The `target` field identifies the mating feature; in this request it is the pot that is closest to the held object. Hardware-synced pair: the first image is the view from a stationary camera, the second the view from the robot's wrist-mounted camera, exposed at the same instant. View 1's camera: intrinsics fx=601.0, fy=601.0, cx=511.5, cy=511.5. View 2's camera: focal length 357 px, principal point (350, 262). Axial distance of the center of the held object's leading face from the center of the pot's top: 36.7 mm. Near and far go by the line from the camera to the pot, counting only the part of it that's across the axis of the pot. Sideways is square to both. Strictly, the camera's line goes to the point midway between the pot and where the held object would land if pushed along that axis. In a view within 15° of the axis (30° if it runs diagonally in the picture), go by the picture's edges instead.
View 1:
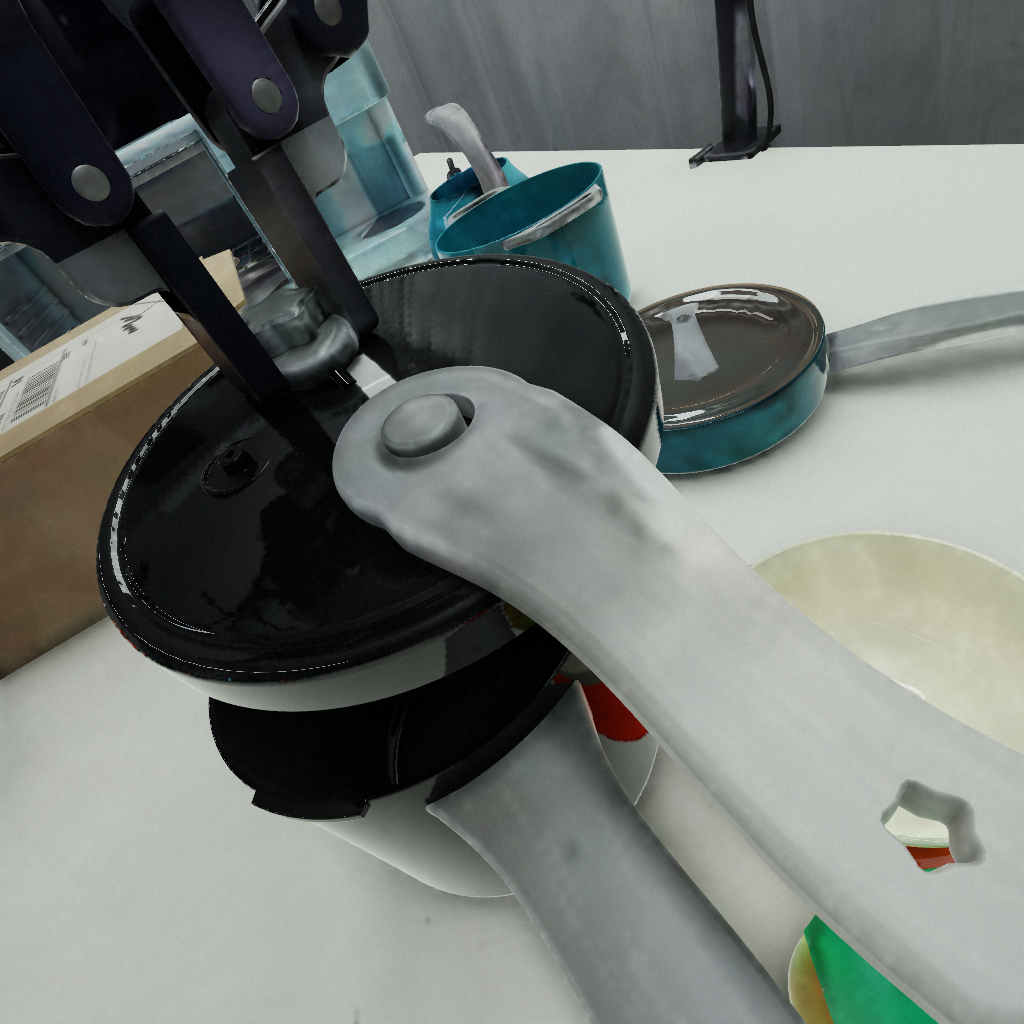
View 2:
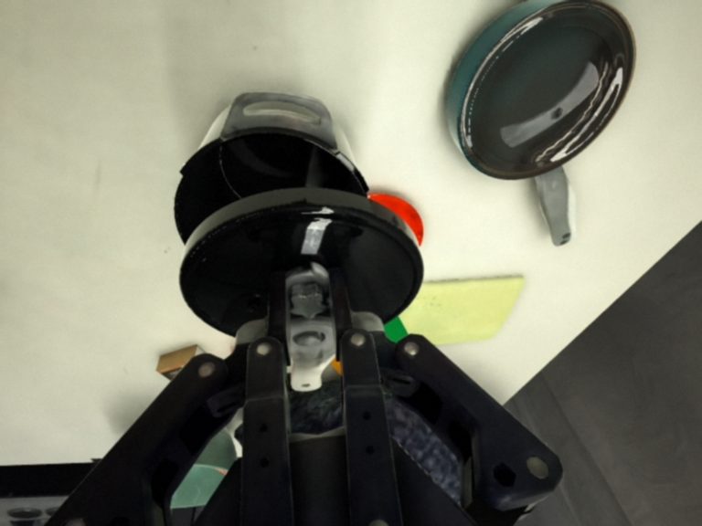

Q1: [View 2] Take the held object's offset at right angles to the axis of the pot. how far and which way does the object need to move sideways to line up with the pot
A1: 16.7 mm left

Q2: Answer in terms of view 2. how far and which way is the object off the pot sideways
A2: 16.7 mm right

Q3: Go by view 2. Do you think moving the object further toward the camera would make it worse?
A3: No

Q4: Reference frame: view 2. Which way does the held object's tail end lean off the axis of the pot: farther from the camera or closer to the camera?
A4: Farther
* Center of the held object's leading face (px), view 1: (385, 447)
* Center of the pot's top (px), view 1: (396, 583)
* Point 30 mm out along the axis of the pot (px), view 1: (333, 504)
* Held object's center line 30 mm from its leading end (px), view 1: (318, 336)
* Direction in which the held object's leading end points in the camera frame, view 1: [0.27, 0.63, 0.73]
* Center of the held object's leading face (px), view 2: (306, 276)
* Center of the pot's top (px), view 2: (276, 226)
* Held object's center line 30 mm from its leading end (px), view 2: (308, 325)
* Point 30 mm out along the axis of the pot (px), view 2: (275, 260)
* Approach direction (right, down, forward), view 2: [-0.12, -0.67, 0.73]
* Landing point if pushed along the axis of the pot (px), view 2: (304, 234)
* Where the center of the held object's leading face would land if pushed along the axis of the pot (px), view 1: (455, 552)

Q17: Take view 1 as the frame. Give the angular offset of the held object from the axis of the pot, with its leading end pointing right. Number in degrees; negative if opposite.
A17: -1
